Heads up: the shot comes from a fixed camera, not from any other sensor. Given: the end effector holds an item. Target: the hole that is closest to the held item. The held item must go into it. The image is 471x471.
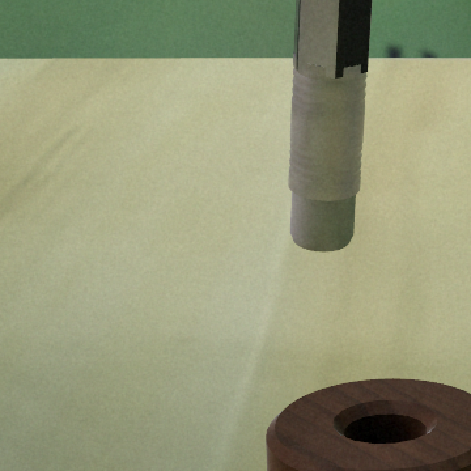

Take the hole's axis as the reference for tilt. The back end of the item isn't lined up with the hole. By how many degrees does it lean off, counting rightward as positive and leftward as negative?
+3.9°
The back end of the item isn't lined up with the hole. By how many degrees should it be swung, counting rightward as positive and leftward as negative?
-3.9°
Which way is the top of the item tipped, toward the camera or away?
toward
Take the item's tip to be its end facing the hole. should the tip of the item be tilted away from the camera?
no
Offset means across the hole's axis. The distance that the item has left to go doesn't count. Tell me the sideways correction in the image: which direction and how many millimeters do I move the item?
Right, 6 mm
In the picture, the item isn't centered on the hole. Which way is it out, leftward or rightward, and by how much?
Leftward, 6 mm
